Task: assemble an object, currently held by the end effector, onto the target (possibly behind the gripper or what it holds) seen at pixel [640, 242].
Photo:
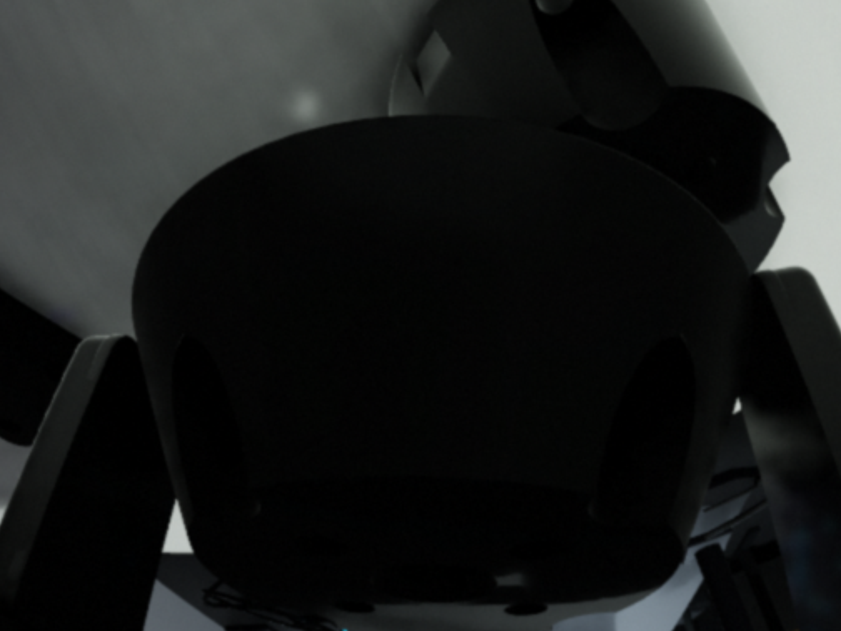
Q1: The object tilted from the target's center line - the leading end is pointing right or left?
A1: right

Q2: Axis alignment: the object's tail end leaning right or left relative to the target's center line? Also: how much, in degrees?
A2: left, 9 deg
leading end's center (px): [441, 387]
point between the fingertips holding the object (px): [439, 324]
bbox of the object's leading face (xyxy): [135, 115, 755, 517]

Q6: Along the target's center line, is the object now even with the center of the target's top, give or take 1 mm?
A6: no
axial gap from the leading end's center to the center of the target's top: 15.0 mm
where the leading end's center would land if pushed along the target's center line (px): [426, 296]
